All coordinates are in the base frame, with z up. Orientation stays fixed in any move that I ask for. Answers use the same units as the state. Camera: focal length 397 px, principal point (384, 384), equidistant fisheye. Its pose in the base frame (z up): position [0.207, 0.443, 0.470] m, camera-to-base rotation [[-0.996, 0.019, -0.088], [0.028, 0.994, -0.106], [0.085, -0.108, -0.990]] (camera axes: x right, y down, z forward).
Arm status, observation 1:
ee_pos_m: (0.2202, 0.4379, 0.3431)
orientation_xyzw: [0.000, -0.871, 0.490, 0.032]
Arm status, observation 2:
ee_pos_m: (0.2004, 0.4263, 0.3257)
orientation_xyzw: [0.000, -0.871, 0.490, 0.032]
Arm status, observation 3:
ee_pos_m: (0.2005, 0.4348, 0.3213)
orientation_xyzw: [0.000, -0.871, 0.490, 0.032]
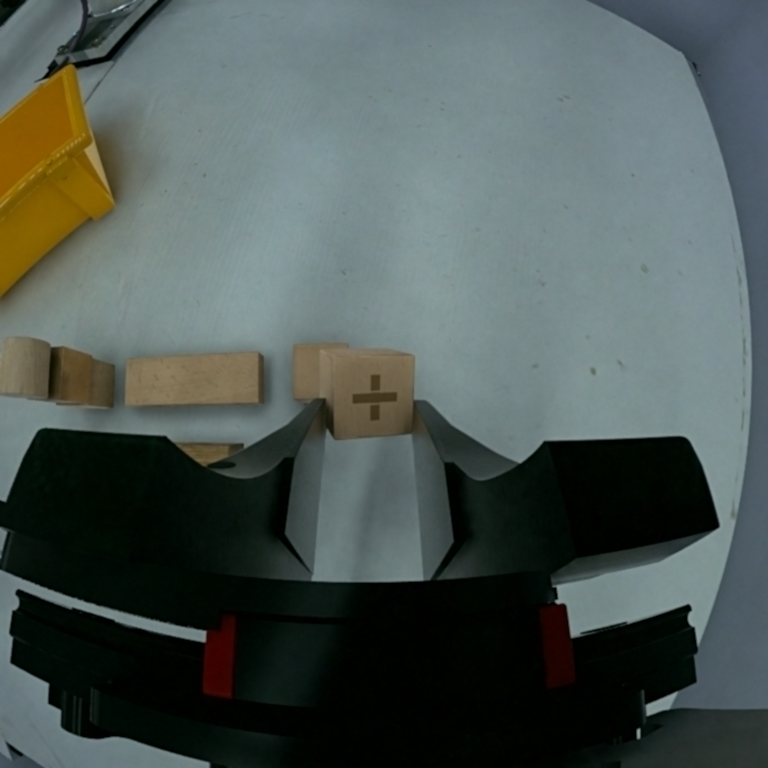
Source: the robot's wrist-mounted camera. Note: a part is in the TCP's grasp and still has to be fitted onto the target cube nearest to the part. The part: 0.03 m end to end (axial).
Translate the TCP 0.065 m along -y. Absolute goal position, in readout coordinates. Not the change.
(0.2005, 0.3698, 0.3213)

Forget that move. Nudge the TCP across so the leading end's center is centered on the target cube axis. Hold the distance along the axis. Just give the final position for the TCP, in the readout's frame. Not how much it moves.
(0.2178, 0.4234, 0.3213)

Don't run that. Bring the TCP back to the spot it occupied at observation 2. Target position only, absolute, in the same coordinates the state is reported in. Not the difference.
(0.2004, 0.4263, 0.3257)
